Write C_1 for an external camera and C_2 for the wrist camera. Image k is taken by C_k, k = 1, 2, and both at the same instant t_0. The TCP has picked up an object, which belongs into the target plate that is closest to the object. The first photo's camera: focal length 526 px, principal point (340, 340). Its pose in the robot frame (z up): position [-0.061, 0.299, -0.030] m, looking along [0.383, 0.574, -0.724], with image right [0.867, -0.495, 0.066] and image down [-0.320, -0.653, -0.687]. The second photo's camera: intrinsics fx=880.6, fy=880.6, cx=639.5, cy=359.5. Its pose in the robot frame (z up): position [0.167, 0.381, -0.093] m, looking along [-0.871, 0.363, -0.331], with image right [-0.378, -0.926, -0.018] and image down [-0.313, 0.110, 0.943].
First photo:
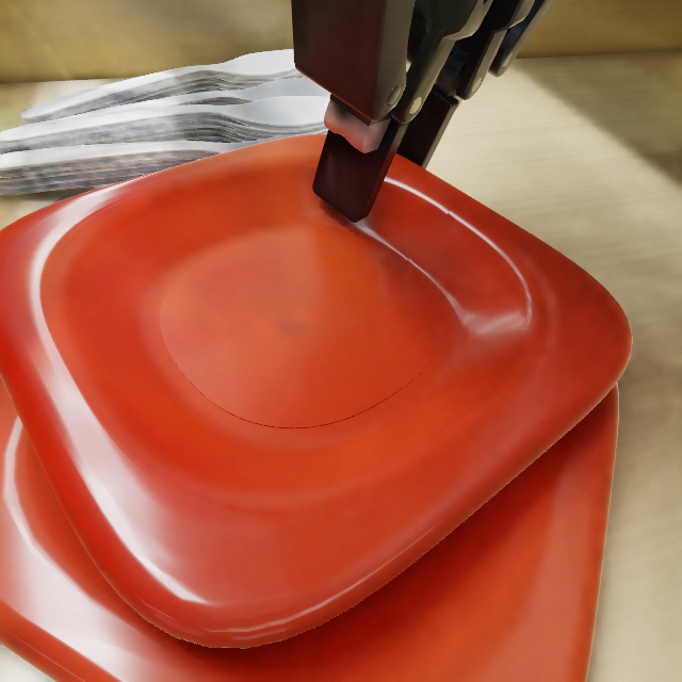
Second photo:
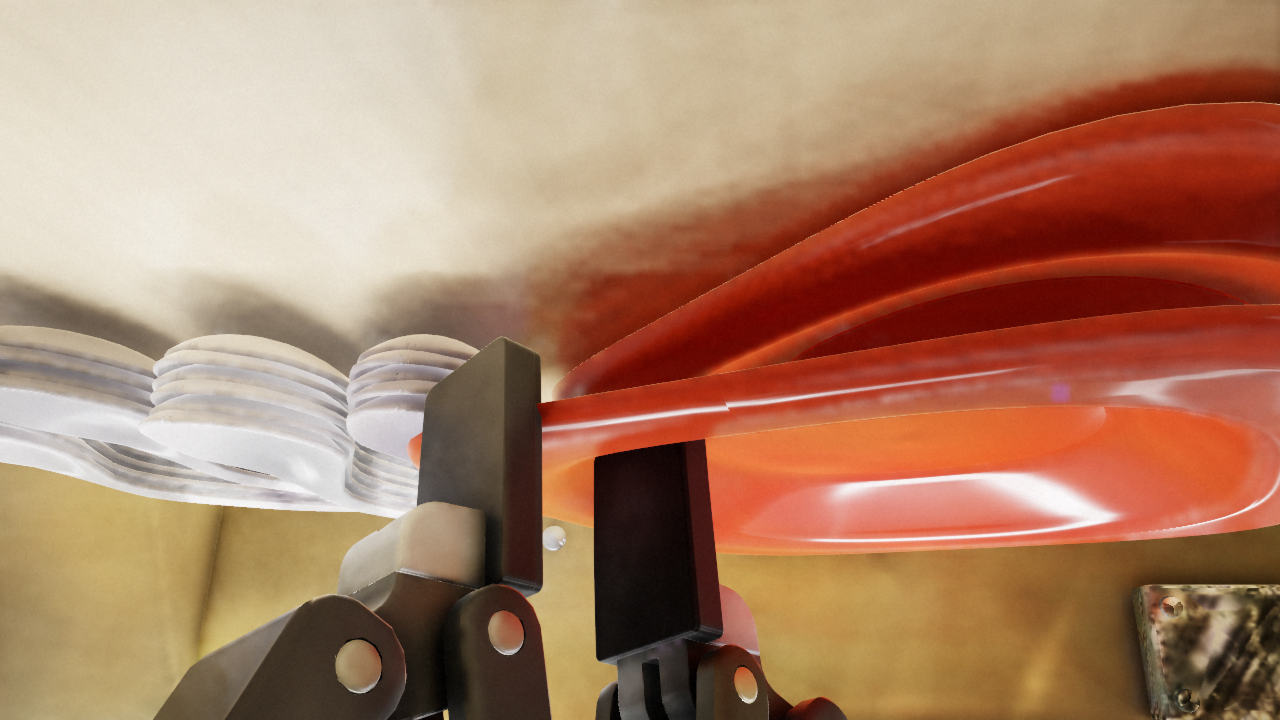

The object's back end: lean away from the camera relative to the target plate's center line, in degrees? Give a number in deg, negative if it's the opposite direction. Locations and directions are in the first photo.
0
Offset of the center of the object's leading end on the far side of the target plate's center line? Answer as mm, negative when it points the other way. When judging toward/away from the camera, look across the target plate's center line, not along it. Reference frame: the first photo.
+25.7
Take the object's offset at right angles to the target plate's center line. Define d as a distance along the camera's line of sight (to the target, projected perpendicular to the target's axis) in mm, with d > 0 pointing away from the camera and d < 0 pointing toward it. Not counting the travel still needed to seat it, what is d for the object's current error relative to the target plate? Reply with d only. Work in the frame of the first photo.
25.7
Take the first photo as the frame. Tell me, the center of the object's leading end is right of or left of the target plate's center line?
Left
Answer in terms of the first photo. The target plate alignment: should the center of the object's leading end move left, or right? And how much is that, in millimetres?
3.3 mm right
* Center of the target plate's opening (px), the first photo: (311, 390)
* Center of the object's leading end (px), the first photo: (301, 314)
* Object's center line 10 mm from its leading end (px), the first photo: (302, 289)
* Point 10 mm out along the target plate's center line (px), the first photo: (312, 366)
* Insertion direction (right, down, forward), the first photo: [-0.07, 0.69, 0.72]
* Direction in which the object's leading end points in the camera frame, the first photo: [-0.06, 0.69, 0.72]
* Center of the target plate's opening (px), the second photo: (1014, 409)
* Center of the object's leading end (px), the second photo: (885, 426)
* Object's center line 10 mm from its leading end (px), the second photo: (889, 476)
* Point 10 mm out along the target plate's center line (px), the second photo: (1020, 458)
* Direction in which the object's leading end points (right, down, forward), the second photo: [0.02, -0.94, 0.33]
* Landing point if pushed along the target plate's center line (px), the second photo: (884, 408)
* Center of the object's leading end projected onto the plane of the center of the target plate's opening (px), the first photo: (301, 323)
